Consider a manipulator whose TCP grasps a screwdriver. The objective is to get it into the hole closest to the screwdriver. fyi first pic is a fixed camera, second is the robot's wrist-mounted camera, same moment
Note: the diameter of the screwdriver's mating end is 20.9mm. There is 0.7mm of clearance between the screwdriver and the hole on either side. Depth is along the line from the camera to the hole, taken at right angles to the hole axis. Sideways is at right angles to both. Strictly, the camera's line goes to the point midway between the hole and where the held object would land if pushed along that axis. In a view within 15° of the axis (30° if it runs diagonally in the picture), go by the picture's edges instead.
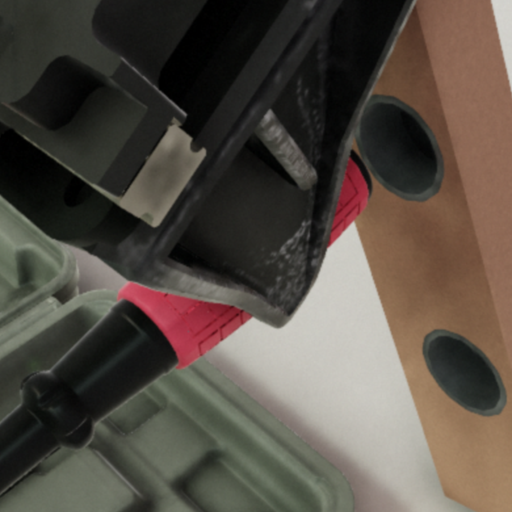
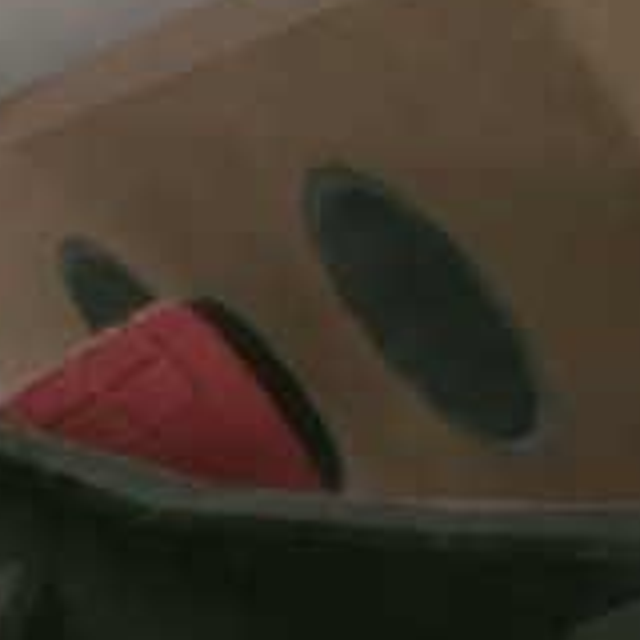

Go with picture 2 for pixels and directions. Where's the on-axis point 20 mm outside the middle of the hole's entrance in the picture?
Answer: (217, 481)

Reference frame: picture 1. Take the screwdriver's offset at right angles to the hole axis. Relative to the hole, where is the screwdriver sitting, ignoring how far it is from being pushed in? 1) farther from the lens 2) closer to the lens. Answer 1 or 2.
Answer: 1

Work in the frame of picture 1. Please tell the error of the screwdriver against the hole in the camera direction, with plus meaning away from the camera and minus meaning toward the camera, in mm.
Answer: +1.7 mm

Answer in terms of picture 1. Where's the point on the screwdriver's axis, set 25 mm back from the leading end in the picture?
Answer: (264, 234)

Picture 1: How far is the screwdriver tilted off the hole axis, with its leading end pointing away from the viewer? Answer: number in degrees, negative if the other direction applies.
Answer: -4

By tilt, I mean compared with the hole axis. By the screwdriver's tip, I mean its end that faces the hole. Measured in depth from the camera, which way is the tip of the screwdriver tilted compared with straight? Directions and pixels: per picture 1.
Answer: Toward the camera

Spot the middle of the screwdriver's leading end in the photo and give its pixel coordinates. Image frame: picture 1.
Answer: (346, 165)

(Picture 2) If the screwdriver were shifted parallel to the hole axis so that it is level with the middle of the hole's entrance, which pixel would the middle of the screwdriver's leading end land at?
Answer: (413, 277)

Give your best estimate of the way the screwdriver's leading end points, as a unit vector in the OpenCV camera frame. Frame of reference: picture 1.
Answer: [0.69, -0.60, 0.41]

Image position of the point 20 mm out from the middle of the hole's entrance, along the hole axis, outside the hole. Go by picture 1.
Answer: (333, 192)

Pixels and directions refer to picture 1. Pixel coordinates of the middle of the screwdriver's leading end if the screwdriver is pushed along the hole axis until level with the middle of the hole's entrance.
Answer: (384, 139)

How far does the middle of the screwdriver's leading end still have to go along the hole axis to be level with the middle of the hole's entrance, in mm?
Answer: 12.3 mm

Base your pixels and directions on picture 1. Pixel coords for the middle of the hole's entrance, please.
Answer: (397, 149)

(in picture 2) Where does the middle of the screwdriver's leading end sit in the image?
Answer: (285, 380)

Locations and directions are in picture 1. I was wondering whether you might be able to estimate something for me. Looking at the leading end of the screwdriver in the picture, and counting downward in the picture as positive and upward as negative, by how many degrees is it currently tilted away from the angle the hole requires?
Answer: -6°

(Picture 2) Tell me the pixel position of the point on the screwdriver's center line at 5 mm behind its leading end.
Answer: (229, 422)

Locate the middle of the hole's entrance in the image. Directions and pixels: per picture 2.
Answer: (425, 313)
